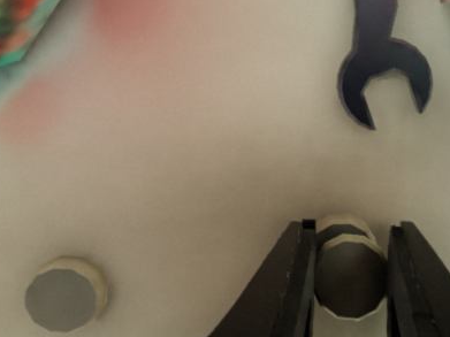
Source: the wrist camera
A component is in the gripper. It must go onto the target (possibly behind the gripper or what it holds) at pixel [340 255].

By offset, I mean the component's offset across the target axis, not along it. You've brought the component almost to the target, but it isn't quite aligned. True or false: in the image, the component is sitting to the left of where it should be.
False
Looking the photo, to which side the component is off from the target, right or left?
Right
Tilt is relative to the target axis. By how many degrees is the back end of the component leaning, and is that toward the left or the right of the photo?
3°, toward the left.
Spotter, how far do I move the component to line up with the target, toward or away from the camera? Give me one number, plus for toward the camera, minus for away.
+2.1 mm
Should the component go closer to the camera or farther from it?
Closer
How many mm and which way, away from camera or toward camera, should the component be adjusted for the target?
2.1 mm toward the camera.
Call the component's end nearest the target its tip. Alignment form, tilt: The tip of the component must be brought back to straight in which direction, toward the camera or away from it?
The tip must be brought back 16° toward the camera.
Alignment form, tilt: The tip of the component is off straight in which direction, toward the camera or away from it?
The tip is off straight by 16° away from the camera.
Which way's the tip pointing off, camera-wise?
Away from the camera.
